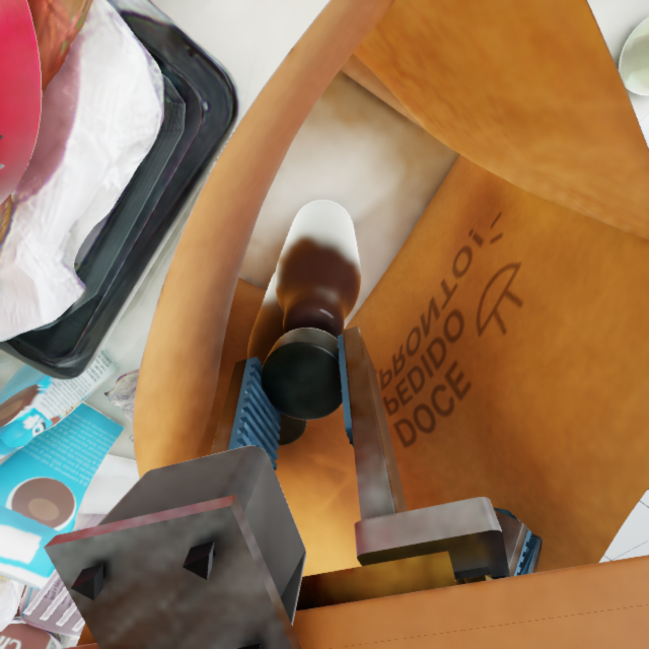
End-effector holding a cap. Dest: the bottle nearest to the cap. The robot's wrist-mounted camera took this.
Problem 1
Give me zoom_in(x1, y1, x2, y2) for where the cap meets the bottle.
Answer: zoom_in(230, 280, 370, 420)
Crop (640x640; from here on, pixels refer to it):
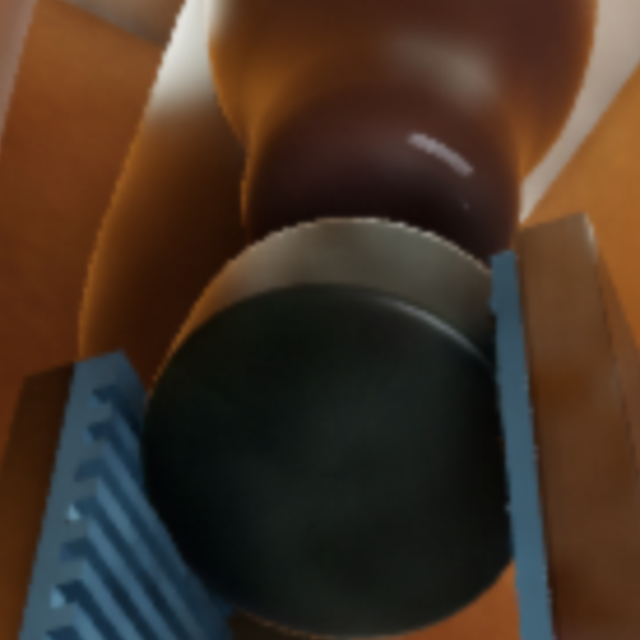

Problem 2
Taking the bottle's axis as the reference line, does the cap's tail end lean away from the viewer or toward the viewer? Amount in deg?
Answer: Toward, 6°

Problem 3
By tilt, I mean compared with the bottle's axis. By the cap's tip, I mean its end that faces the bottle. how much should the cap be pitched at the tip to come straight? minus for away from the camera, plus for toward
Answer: +6°

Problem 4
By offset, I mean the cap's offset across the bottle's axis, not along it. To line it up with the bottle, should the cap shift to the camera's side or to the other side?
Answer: the camera's side

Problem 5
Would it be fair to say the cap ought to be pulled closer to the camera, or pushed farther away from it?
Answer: pulled

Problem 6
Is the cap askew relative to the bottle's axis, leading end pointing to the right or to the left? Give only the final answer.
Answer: Right

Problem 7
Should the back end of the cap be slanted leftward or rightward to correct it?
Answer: It should be slanted rightward.
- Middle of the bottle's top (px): (377, 252)
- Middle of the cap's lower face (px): (362, 387)
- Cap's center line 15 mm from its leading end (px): (335, 476)
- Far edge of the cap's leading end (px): (346, 545)
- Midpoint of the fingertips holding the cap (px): (347, 404)
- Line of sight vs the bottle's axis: 30°
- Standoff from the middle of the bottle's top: 18 mm
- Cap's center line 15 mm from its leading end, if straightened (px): (352, 495)
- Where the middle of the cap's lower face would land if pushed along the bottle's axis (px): (372, 281)
